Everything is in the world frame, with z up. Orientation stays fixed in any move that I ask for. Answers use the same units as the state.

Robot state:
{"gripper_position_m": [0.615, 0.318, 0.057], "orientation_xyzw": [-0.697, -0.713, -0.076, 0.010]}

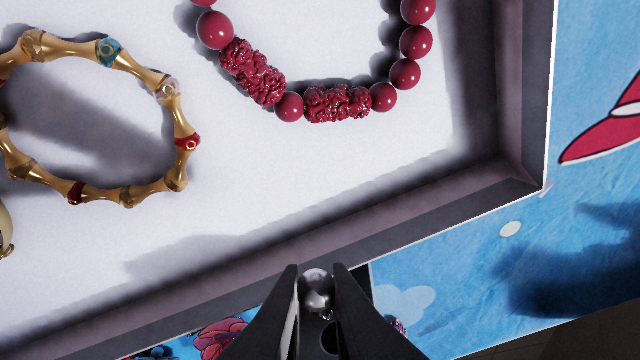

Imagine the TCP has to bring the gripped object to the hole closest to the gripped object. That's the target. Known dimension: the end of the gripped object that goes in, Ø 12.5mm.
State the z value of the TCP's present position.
0.057
